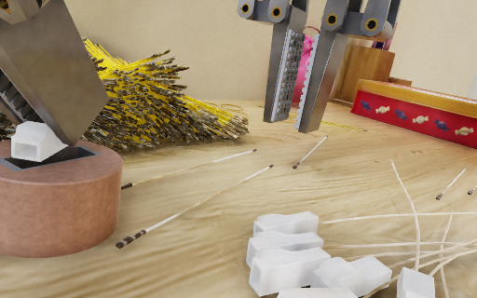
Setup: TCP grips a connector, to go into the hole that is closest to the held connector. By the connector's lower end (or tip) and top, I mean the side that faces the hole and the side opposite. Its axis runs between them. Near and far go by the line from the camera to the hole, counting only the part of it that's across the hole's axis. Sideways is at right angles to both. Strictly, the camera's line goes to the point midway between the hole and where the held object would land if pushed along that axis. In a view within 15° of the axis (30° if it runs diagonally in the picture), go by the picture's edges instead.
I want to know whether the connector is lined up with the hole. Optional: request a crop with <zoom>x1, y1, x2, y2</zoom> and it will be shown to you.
<zoom>0, 70, 160, 230</zoom>
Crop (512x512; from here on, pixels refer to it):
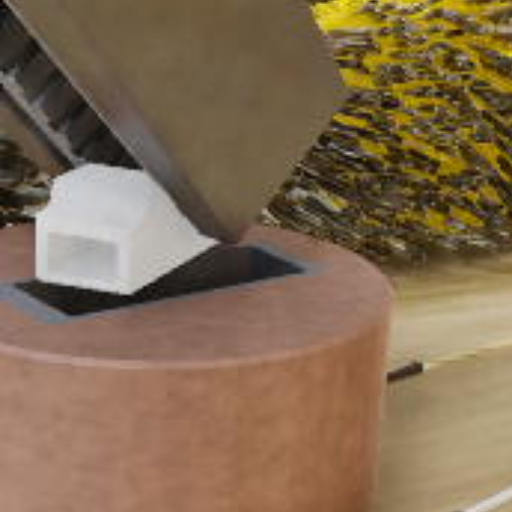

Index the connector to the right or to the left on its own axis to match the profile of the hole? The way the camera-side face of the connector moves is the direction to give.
left

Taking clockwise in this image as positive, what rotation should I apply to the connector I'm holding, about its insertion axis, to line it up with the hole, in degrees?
+30°

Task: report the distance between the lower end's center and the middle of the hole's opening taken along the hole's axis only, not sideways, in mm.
1 mm

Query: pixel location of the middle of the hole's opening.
x=170, y=277

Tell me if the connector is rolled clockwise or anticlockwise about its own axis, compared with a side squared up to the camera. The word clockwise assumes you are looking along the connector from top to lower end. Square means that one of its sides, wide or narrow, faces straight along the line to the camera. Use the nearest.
clockwise

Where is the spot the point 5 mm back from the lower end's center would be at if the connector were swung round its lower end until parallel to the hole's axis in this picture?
x=152, y=209

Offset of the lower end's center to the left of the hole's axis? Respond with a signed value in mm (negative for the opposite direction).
2

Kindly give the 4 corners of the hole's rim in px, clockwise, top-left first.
x=10, y=284, x=250, y=245, x=308, y=271, x=70, y=317

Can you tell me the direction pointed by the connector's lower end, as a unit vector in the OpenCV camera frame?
[-0.16, 0.95, 0.28]

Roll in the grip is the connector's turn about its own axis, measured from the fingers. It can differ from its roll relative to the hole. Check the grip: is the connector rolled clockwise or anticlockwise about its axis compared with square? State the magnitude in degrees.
anticlockwise, 19°

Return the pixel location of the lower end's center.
x=150, y=251

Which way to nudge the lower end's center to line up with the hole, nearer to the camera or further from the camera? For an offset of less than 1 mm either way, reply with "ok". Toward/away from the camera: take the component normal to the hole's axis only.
nearer

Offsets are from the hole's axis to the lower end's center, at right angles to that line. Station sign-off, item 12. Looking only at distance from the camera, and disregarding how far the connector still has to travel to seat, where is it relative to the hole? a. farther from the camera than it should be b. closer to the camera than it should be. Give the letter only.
a
